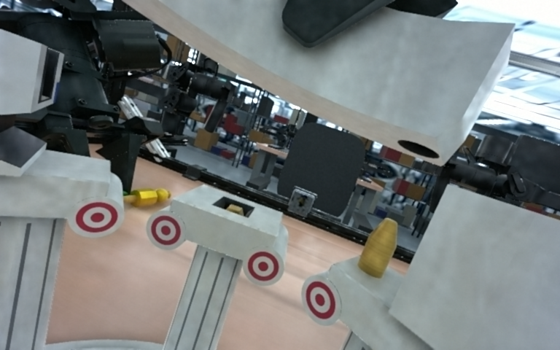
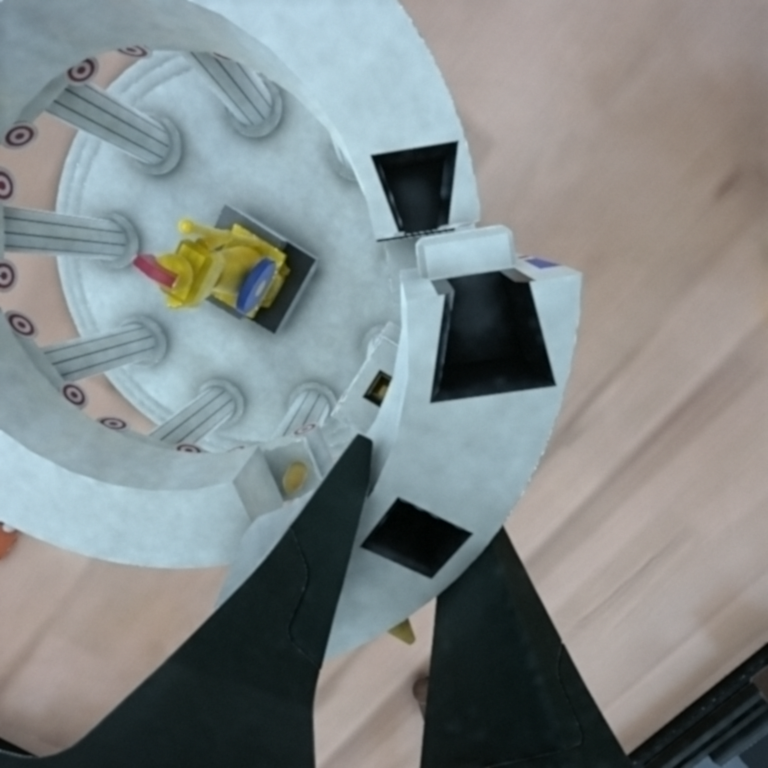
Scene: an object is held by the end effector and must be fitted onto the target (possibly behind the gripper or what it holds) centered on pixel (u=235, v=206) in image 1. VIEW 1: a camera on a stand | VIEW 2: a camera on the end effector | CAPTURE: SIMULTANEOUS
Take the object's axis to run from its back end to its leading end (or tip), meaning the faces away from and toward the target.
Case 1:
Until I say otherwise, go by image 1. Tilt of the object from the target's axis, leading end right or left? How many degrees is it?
9 deg left
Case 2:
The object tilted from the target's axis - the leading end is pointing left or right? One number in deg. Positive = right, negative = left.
-9
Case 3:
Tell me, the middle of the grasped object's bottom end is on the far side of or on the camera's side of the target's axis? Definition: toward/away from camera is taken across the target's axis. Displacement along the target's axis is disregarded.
Far side
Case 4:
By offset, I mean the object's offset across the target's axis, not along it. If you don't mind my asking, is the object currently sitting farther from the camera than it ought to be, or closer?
farther
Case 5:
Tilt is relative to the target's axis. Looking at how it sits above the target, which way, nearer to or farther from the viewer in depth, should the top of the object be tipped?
Toward the viewer
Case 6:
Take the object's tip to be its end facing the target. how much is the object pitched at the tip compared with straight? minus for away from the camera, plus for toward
+4°
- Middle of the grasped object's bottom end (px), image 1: (281,83)
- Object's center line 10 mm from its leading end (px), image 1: (296,52)
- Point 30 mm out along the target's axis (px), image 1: (263,116)
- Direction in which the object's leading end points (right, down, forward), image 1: [-0.46, 0.89, 0.07]
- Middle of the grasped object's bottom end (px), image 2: (385,442)
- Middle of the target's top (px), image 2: (385,392)
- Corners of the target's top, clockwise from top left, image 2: (381,336), (437,369), (388,444), (334,413)
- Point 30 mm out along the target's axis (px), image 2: (385,420)
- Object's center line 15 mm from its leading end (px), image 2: (385,478)
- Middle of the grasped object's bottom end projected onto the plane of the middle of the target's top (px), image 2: (385,397)
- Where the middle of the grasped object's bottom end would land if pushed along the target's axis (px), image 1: (240,206)
